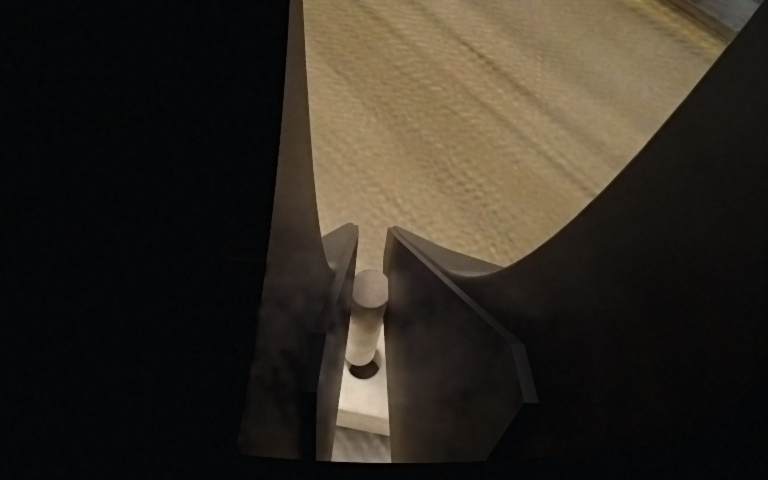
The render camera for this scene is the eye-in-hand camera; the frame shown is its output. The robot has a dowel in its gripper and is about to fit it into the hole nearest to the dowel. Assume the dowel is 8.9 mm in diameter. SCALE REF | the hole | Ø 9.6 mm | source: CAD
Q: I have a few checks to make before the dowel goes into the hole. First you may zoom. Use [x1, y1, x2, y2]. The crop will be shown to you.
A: [310, 290, 420, 400]
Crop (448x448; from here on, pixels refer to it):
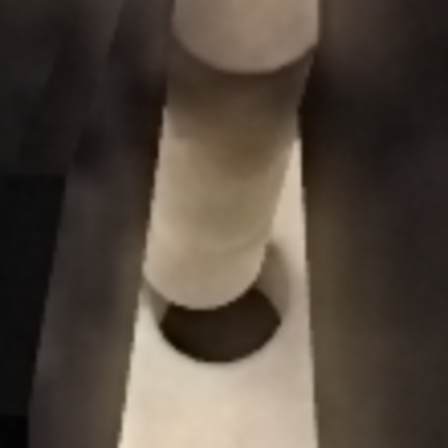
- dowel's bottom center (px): (200, 247)
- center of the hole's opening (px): (218, 290)
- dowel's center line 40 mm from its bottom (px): (237, 46)
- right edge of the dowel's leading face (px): (263, 243)
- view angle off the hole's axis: 16°
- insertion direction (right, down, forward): [-0.02, 0.47, 0.88]
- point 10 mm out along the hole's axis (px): (216, 249)
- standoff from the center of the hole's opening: 1.5 mm
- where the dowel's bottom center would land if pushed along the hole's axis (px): (201, 253)
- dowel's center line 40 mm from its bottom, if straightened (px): (184, 34)

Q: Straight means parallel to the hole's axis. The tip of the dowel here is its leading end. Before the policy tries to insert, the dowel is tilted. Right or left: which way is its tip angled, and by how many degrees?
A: Left, 4 degrees

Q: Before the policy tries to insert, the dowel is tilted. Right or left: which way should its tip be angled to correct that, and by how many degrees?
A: Right, 4 degrees

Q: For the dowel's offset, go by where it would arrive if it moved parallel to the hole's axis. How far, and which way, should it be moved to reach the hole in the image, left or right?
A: 1.0 mm right

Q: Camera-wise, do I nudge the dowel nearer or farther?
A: nearer

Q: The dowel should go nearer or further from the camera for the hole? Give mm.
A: Nearer, 2.7 mm.

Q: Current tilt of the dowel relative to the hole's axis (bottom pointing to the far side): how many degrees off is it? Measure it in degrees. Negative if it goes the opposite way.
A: 1

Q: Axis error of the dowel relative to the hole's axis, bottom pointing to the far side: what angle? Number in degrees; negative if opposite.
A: 1
